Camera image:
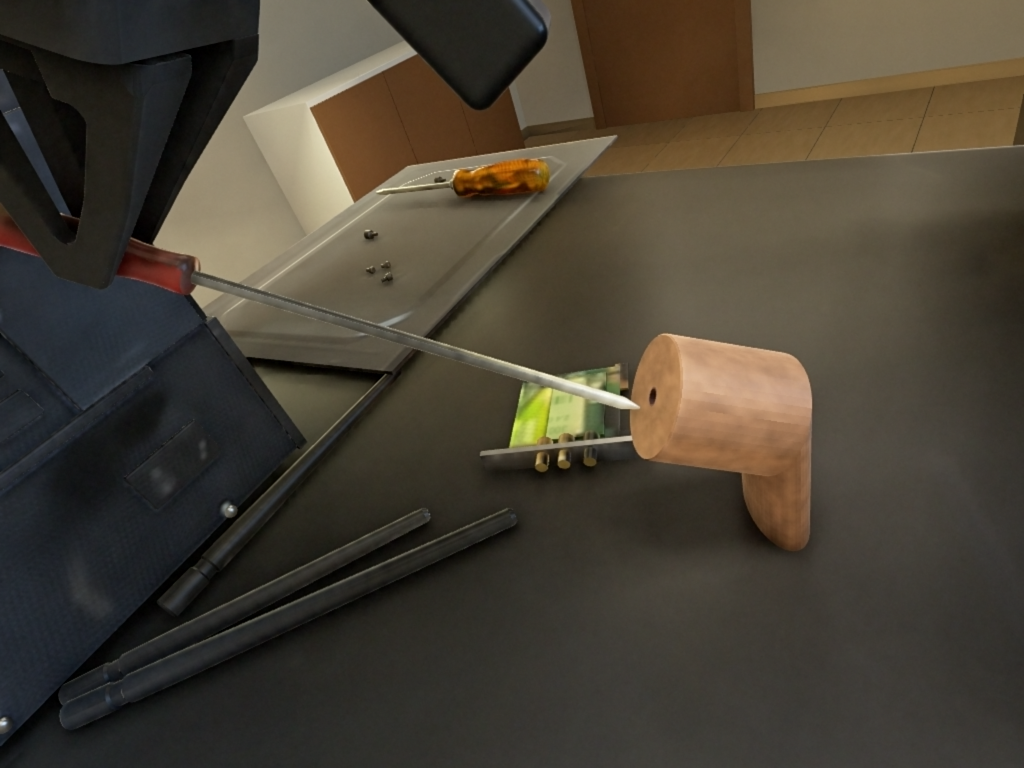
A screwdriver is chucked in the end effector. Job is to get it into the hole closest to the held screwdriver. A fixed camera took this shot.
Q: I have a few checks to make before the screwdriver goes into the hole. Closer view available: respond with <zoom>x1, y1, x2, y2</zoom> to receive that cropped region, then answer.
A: <zoom>560, 360, 690, 490</zoom>
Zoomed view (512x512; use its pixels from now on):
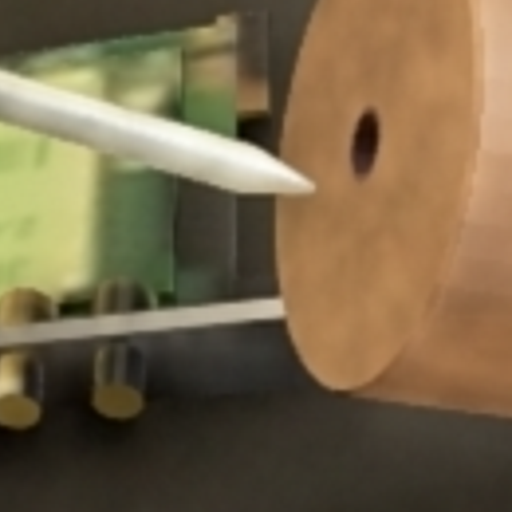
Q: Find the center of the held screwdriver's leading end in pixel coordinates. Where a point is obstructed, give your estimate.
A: (312,188)
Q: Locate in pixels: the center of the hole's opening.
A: (365,143)
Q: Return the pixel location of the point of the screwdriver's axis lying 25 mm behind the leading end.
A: (33,105)
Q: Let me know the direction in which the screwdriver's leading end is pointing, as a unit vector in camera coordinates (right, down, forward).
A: [0.95, 0.28, 0.11]
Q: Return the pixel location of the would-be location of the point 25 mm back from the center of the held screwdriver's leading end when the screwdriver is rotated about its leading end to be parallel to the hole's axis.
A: (25,147)
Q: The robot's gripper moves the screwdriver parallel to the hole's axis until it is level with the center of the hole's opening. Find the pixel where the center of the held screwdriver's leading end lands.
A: (375,197)
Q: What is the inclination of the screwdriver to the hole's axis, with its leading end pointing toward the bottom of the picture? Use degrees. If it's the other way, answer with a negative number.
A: 8
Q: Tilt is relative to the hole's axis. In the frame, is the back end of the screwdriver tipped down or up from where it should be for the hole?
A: up
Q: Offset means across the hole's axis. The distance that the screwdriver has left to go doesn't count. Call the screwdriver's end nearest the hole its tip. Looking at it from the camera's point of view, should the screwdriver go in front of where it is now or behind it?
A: behind
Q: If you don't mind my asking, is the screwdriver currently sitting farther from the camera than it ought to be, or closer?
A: closer
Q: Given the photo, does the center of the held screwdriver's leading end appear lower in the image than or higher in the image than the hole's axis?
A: lower
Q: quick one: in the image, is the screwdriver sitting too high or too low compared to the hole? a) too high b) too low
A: b
